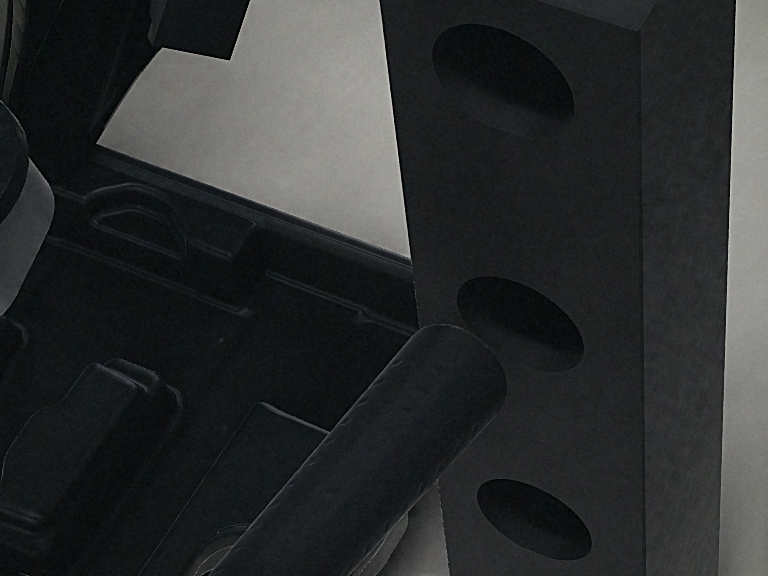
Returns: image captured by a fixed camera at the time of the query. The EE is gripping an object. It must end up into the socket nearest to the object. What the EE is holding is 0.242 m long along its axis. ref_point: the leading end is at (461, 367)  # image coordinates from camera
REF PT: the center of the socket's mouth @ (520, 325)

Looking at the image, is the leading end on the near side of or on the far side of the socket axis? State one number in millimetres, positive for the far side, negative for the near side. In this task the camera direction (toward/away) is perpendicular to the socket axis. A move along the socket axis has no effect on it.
+3.6

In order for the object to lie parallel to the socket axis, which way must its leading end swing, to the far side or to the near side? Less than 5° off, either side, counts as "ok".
near side

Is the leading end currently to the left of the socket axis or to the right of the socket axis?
left

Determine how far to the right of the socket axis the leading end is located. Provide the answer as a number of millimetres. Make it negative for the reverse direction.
-5.6

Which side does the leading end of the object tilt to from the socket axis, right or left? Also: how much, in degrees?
right, 7.9°

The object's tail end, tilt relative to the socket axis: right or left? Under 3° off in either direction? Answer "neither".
left

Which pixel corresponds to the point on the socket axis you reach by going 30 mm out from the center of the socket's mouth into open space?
(452, 441)

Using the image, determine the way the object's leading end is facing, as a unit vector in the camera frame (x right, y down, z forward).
[0.51, -0.53, 0.67]

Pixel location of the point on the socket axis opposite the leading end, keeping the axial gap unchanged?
(491, 374)

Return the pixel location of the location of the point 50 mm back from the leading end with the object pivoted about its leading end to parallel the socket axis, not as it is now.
(341, 568)

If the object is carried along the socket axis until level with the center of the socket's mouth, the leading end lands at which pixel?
(490, 318)
